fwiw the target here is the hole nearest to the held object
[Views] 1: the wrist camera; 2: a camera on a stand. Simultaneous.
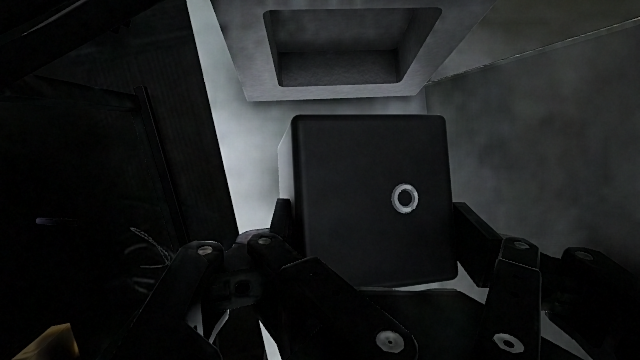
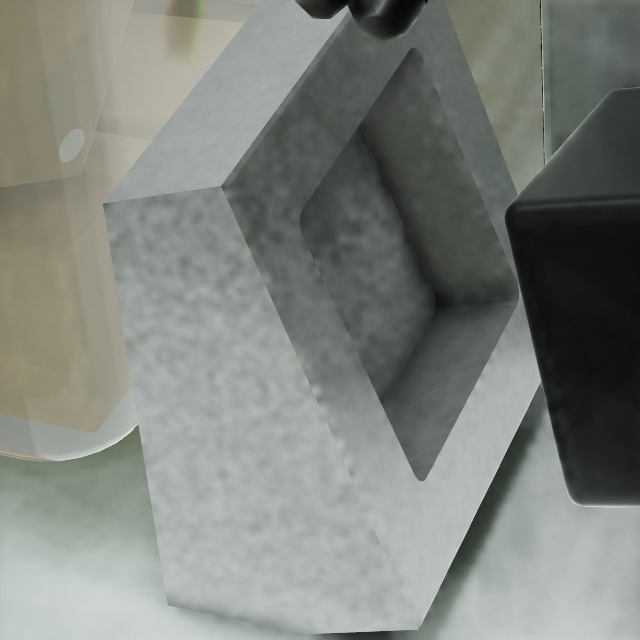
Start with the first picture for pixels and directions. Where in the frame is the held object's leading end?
(350, 130)

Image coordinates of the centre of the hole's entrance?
(346, 54)

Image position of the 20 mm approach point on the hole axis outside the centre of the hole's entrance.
(349, 92)

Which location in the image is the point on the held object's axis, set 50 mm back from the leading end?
(357, 223)

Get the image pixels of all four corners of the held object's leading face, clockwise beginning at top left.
(293, 112), (452, 112), (386, 141), (273, 144)

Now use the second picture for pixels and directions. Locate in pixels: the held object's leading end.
(585, 293)

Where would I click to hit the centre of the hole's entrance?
(418, 260)

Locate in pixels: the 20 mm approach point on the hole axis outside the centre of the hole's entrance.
(498, 250)

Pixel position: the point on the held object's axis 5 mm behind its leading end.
(607, 292)

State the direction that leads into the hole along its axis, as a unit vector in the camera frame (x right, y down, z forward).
[-0.86, 0.10, 0.49]

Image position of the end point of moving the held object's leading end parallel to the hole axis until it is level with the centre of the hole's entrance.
(442, 309)

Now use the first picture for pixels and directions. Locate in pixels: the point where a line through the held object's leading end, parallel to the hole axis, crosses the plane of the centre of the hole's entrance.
(345, 68)

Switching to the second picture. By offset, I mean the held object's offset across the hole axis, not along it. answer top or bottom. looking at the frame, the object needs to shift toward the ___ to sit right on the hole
top

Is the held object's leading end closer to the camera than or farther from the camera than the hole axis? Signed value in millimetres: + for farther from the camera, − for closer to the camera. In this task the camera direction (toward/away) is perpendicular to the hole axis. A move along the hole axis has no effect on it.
+9

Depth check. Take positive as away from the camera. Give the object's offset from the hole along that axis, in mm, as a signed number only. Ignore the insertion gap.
+9

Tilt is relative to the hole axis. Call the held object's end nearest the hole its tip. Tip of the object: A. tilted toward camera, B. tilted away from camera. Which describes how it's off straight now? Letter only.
A

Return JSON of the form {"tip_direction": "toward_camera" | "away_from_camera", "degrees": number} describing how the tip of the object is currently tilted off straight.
{"tip_direction": "toward_camera", "degrees": 2.7}

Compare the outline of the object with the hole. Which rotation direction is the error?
Clockwise

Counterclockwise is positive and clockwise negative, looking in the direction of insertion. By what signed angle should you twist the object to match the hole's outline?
+10.2°

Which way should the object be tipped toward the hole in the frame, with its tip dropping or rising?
dropping

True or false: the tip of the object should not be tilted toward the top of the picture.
True

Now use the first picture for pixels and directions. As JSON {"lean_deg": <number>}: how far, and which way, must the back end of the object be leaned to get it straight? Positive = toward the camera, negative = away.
{"lean_deg": 4.5}

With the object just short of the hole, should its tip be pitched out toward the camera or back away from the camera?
Back away from the camera

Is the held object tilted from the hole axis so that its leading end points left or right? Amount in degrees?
Right, 0.4°
